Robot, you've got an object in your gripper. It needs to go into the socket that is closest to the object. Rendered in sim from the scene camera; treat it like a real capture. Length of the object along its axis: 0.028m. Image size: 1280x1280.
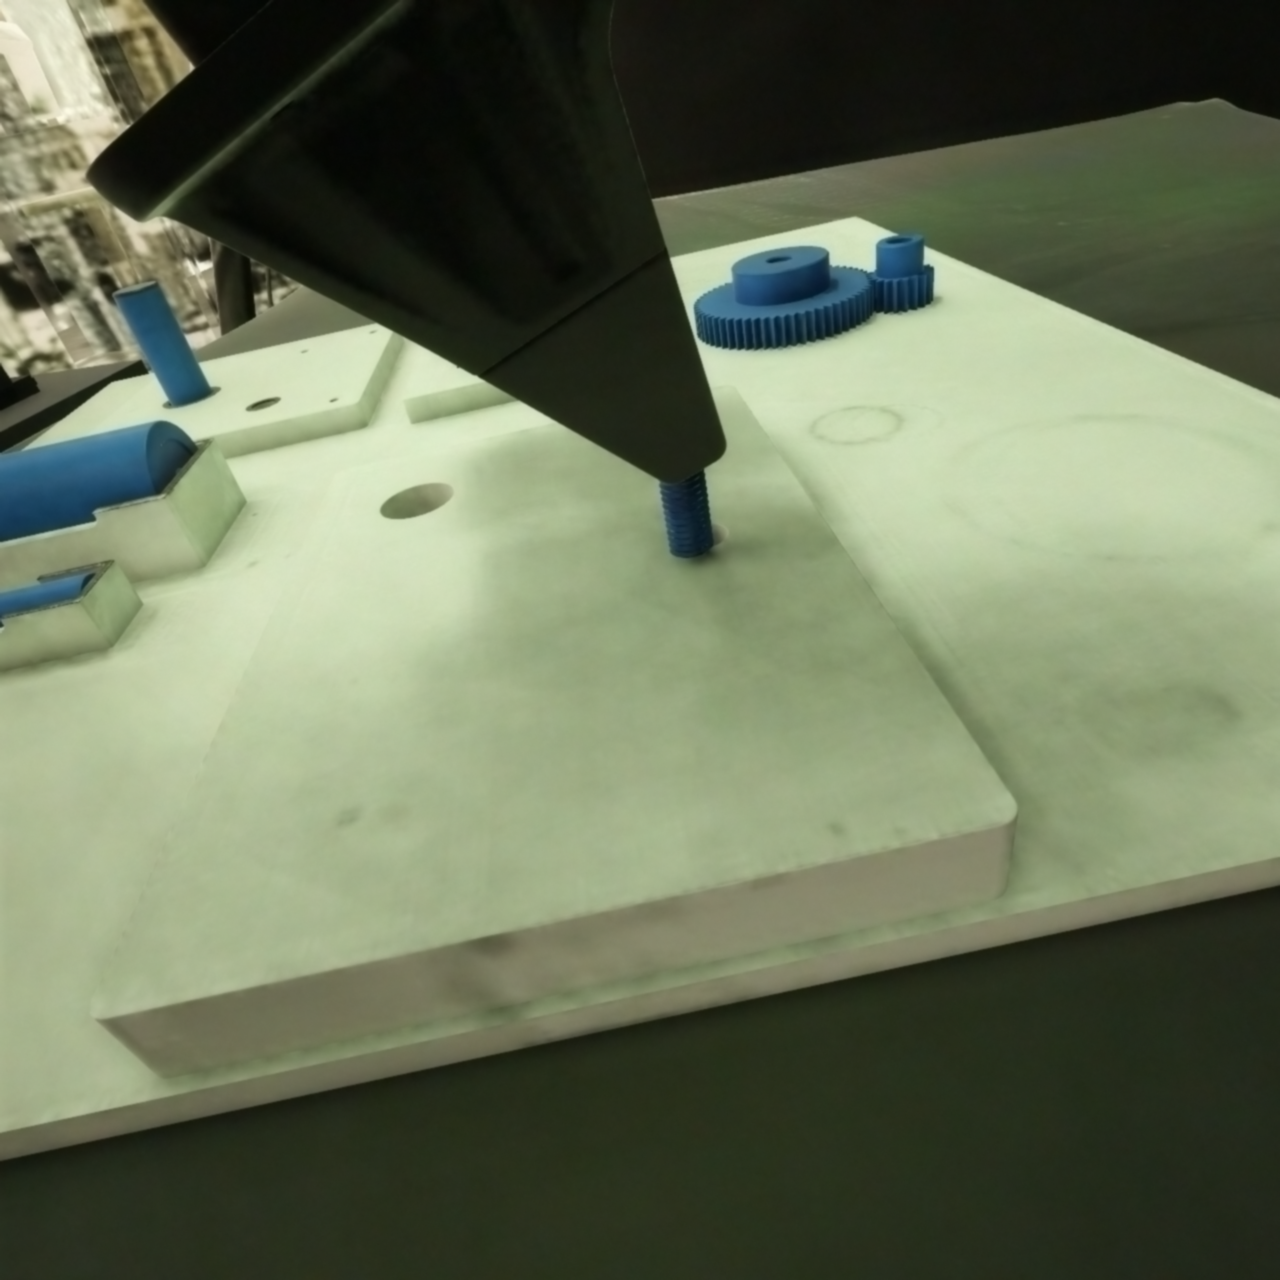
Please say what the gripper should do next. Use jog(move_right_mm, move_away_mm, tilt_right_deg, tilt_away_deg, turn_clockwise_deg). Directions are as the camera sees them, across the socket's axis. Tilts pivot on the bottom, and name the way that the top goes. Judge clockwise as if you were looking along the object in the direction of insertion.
jog(2.4, 6.0, -1, 0, 0)
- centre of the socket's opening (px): (703, 535)
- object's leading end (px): (691, 546)
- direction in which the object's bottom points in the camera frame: [0.16, 0.80, 0.58]
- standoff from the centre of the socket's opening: 1.5 mm
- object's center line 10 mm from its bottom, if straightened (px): (683, 496)
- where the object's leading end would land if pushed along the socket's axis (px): (692, 553)
